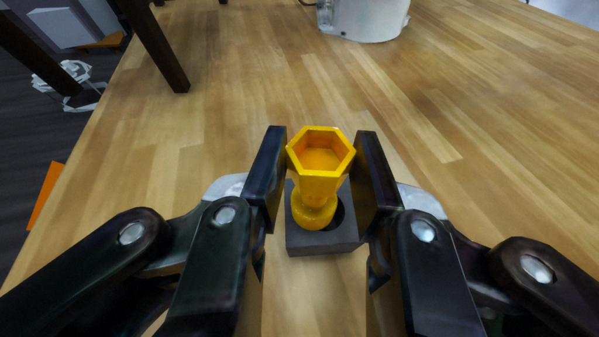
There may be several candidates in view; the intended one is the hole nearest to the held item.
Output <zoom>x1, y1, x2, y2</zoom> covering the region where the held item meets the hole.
<zoom>240, 130, 370, 260</zoom>
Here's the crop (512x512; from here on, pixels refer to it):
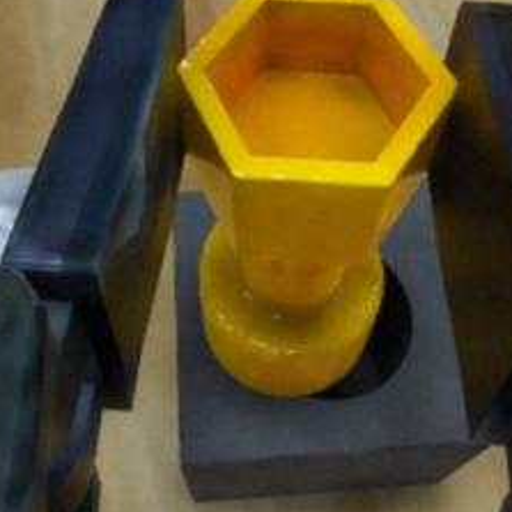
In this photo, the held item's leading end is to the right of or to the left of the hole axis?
Left
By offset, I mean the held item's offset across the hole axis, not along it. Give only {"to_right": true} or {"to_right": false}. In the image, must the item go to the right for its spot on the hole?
{"to_right": true}
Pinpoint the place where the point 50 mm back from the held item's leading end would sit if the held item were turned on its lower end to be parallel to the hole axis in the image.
[306, 165]
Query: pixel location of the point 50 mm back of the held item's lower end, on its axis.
[304, 163]
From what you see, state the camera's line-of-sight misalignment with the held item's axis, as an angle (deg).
21 deg
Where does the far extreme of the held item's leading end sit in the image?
[301, 242]
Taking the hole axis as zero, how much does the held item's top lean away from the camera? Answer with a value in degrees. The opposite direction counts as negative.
0
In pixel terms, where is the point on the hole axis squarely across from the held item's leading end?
[327, 312]
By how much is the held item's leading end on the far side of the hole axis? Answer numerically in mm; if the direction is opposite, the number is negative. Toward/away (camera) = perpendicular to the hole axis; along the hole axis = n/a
-2
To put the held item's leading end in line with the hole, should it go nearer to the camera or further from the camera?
Further
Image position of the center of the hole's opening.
[327, 313]
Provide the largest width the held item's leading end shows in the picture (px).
165 px
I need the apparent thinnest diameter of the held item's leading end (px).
156 px
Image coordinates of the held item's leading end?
[285, 314]
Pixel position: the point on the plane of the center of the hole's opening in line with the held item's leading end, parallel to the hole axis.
[285, 315]
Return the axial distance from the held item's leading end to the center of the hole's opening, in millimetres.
0 mm
